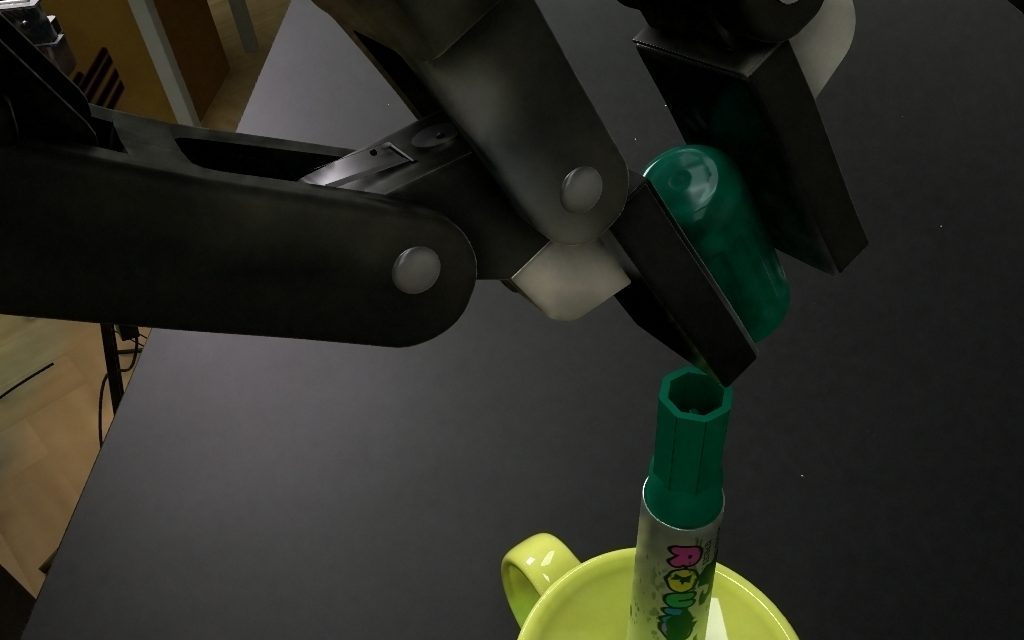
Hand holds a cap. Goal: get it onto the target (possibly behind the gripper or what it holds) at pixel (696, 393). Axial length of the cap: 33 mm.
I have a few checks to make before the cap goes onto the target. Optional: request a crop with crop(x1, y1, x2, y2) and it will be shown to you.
crop(454, 0, 1024, 570)
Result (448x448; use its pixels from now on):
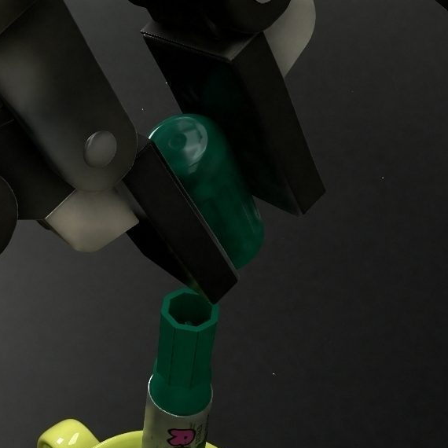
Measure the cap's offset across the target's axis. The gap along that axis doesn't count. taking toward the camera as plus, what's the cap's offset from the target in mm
-4.4 mm
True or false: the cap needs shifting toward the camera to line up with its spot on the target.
True
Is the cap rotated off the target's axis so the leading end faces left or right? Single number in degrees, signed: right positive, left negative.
16
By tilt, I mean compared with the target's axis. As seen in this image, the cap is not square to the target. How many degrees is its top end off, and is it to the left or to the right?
16 degrees, to the left
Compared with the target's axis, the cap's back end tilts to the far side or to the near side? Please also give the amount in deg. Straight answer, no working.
22° to the near side
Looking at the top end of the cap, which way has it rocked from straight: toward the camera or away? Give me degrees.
Toward the camera, 22°
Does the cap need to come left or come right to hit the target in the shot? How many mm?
Left, 4.1 mm
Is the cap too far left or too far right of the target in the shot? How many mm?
Right, 4.1 mm
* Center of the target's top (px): (190, 309)
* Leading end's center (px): (220, 236)
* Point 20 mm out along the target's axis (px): (198, 243)
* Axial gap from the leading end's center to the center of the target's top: 18.5 mm
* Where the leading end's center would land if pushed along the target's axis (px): (211, 297)
